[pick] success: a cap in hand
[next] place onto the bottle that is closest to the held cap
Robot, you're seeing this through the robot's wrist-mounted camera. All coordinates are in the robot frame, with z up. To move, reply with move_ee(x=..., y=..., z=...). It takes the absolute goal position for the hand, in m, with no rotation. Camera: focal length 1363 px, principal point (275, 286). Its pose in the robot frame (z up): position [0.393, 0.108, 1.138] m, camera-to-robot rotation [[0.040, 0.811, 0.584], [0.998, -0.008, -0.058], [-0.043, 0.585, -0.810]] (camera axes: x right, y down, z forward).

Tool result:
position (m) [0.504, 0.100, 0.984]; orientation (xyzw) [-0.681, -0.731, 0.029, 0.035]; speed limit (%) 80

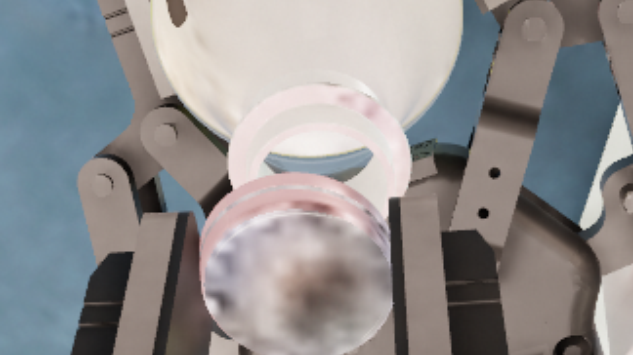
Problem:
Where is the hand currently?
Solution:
[0.504, 0.100, 0.984]
